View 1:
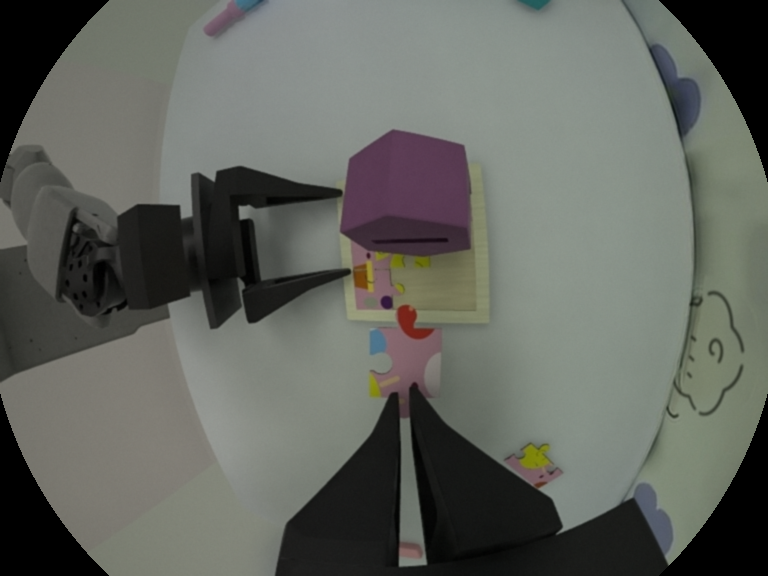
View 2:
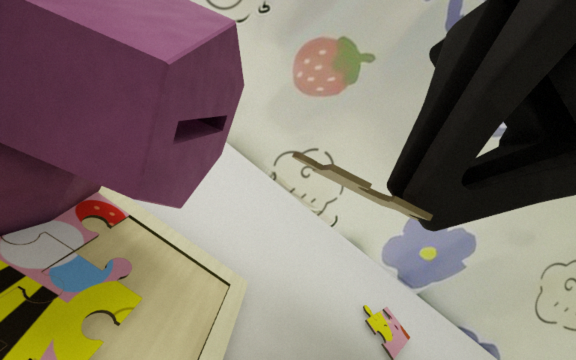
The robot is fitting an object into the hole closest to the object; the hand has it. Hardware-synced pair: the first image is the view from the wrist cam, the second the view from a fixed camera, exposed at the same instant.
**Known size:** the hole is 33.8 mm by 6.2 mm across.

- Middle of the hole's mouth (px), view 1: (409, 240)
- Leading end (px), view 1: (405, 304)
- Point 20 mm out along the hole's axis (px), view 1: (406, 286)
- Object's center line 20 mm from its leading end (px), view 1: (405, 353)
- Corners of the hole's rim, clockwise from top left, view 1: (370, 240), (447, 237), (448, 242), (375, 244)
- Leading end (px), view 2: (293, 153)
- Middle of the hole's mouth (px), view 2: (205, 127)
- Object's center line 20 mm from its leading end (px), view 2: (349, 182)
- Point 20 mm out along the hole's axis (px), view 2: (265, 153)
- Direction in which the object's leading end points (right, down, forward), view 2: [-0.89, -0.44, -0.09]
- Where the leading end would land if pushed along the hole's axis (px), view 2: (209, 117)
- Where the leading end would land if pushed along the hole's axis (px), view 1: (409, 238)

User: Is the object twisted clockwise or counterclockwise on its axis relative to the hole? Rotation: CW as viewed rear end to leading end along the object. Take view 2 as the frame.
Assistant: Clockwise

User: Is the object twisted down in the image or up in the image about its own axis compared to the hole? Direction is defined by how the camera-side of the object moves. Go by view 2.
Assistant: Up

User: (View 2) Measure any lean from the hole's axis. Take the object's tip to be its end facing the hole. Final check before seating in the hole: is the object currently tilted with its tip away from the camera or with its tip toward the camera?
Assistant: It is tilted with its tip 4° toward the camera.

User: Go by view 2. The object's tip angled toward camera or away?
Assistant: toward

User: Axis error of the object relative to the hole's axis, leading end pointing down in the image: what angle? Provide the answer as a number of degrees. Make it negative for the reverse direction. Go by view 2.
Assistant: -3

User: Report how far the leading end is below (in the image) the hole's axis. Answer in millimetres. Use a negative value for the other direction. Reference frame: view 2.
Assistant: -3.1
